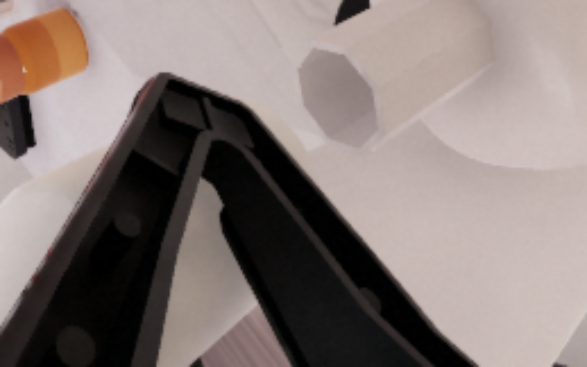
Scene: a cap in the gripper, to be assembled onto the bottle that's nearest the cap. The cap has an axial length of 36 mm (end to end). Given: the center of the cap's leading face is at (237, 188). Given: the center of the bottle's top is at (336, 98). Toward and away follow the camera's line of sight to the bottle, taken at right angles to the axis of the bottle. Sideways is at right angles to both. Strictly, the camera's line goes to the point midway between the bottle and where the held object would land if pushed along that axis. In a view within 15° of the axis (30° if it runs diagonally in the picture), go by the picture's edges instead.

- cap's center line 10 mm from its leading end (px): (198, 213)
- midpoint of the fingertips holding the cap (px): (134, 193)
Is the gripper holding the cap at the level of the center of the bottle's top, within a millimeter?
no
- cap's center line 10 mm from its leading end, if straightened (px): (182, 223)
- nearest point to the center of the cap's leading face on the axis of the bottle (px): (214, 171)
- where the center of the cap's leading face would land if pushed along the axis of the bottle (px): (359, 111)
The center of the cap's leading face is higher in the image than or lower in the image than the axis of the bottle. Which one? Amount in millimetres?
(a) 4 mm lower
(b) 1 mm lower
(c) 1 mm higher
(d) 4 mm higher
a
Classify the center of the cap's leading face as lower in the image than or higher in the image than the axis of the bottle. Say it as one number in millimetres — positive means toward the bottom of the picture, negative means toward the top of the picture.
4
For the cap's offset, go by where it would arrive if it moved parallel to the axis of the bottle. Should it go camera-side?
No.
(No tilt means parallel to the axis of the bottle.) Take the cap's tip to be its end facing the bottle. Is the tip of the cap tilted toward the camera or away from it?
away
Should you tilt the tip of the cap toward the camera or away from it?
toward
